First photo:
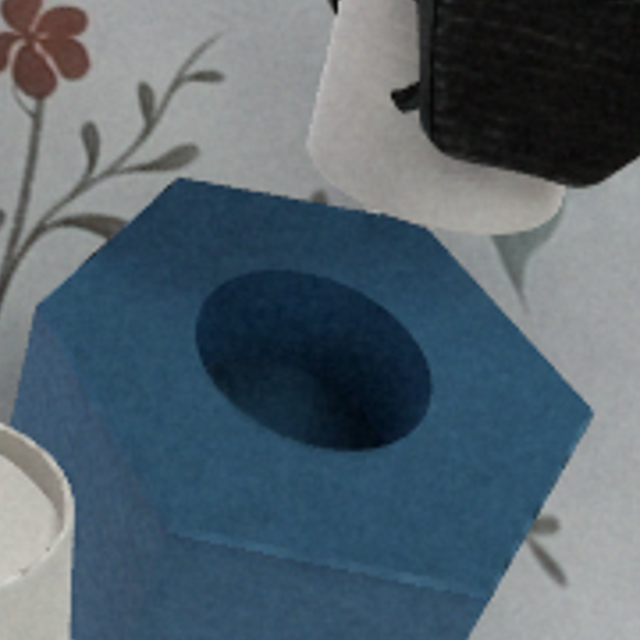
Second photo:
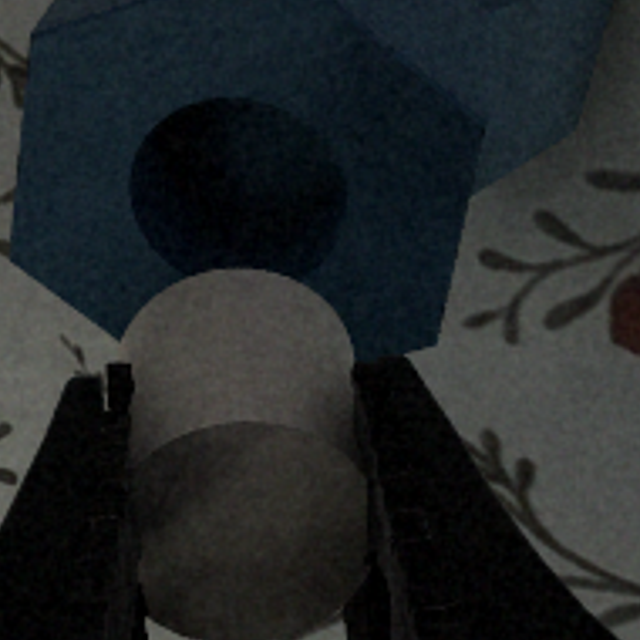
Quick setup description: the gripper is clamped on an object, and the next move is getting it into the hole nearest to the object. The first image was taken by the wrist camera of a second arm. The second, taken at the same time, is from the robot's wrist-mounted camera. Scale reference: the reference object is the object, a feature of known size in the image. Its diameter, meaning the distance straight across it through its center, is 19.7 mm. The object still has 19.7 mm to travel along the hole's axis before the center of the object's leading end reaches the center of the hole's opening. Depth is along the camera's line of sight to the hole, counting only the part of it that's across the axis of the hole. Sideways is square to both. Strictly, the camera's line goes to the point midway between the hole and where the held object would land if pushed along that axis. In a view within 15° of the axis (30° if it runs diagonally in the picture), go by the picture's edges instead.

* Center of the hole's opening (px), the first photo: (312, 354)
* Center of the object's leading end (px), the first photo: (430, 168)
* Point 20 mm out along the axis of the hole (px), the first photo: (378, 184)
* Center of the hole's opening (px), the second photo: (237, 196)
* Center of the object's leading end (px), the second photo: (235, 371)
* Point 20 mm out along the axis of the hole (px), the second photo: (199, 317)
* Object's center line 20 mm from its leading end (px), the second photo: (243, 533)
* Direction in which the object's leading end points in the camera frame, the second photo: [-0.07, -0.35, 0.94]
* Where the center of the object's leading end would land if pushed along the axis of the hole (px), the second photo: (268, 246)
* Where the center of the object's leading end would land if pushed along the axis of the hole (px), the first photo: (362, 334)

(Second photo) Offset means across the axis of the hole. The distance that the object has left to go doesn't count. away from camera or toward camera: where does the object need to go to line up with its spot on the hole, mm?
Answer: toward camera, 4 mm

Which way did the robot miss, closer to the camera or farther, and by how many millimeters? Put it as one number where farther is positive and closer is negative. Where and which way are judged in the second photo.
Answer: +4 mm

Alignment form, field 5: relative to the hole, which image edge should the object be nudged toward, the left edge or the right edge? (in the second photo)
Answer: Left edge

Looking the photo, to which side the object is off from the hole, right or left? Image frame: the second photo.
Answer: Right

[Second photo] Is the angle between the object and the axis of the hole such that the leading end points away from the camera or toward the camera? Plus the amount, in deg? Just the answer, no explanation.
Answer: Away, 4 degrees

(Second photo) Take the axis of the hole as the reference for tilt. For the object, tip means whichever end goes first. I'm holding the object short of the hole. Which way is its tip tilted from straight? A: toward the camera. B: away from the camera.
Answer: B

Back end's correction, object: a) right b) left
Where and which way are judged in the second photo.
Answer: b

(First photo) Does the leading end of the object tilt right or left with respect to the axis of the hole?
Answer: Right

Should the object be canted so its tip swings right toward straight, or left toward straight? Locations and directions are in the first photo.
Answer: Left
